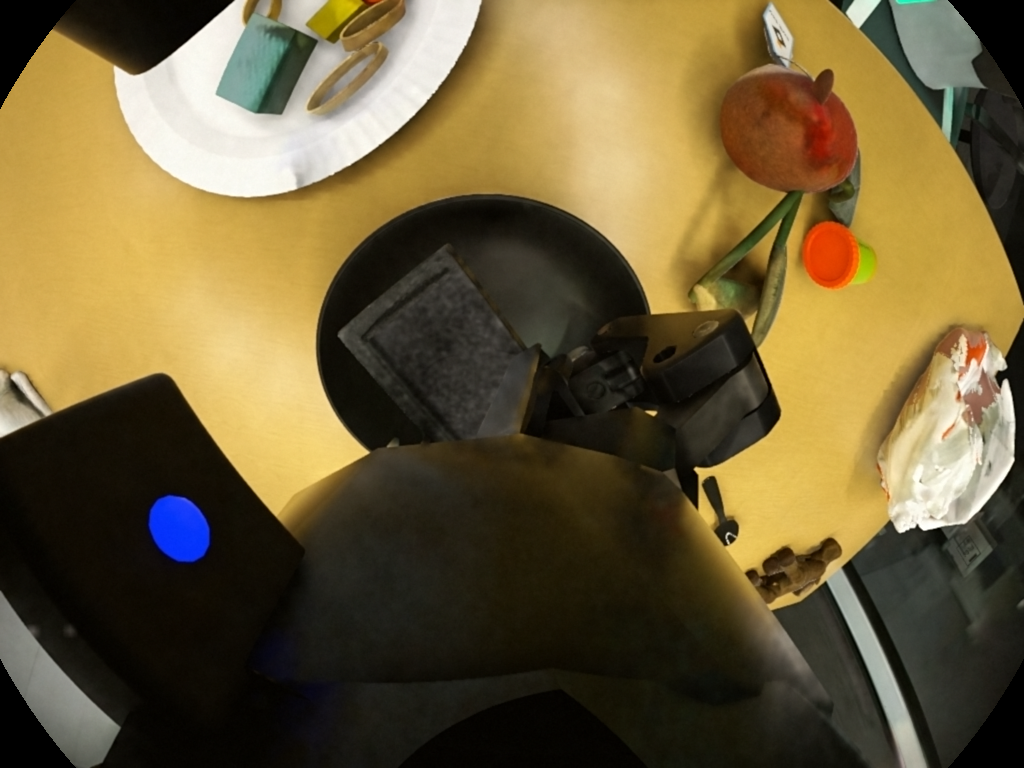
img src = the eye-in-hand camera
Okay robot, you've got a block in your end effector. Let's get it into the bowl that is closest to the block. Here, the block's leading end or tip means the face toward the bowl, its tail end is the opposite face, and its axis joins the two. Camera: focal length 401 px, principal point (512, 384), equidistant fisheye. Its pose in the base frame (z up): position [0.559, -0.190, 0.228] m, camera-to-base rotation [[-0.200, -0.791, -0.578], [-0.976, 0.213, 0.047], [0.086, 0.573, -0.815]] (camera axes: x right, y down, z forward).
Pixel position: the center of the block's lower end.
(490, 391)
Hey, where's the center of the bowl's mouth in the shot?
(486, 374)
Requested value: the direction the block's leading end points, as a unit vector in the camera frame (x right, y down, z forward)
[-0.11, -0.37, 0.92]
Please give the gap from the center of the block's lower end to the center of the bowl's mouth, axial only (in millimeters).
16 mm
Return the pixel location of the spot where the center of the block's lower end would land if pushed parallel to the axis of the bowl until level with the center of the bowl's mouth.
(488, 371)
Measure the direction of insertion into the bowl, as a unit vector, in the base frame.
[0.00, 0.00, -1.00]
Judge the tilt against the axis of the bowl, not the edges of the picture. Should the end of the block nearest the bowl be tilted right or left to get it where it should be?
right
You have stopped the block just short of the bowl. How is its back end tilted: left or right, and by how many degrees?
Right, 2°
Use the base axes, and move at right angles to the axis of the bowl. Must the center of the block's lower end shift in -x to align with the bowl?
yes
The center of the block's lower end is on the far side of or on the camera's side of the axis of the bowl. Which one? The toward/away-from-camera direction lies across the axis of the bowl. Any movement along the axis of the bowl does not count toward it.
camera's side
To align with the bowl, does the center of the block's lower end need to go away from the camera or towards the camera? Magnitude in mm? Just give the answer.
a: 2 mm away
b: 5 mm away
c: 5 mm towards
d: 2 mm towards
a
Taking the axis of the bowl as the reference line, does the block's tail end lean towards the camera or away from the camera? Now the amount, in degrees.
towards, 13 degrees
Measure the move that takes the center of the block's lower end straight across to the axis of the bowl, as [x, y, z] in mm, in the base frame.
[-1.7, 1.4, 0.0]
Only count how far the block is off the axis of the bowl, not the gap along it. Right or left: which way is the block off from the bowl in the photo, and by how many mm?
Right, 1 mm
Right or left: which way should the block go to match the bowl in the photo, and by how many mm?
Left, 1 mm
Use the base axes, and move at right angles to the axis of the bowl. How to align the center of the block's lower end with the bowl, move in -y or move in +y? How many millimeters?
+y, 1 mm
